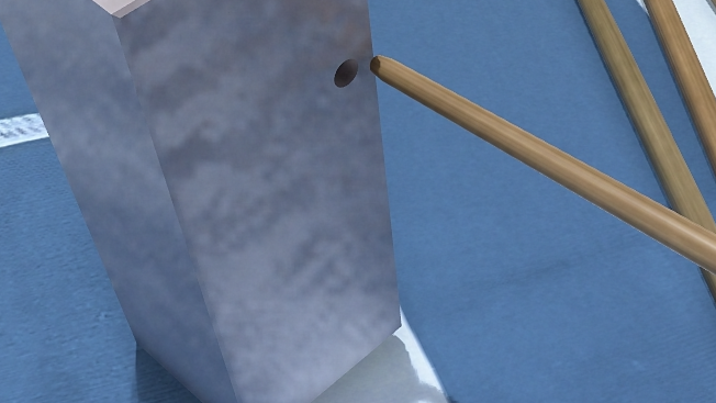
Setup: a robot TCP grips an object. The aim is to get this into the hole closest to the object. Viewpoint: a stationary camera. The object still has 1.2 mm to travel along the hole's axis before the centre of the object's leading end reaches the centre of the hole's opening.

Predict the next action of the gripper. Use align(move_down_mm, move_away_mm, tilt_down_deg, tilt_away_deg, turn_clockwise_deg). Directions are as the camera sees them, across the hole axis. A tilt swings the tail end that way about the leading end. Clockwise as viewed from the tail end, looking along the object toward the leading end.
align(3.9, -2.7, 5, -1, 0)
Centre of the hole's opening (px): x=346, y=73
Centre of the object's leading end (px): x=373, y=62
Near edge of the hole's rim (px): x=338, y=67
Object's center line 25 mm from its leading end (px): x=496, y=131
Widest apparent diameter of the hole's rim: 32 px
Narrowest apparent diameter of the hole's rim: 19 px
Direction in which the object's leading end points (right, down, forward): [-0.79, -0.49, 0.36]
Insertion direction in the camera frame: [-0.74, -0.56, 0.37]
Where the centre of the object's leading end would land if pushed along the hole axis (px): x=368, y=58
